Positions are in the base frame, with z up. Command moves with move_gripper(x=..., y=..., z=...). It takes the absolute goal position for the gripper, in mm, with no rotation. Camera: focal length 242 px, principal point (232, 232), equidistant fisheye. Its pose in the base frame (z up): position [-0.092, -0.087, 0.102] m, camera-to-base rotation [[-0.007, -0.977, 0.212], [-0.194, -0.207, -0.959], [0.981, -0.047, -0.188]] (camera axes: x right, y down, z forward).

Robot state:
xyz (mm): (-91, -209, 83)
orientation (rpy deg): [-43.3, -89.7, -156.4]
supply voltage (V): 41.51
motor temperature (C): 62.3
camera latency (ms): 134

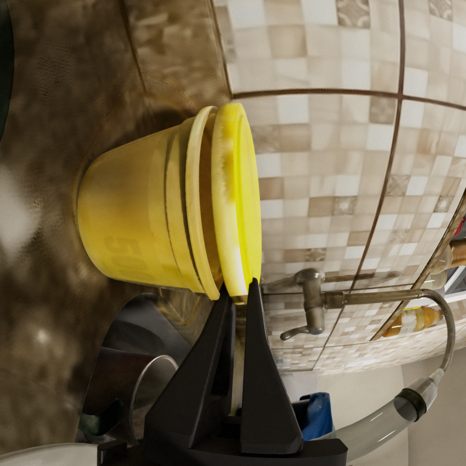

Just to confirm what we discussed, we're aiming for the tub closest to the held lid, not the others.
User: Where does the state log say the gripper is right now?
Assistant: (-91, -209, 83)
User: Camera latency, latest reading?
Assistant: 134 ms
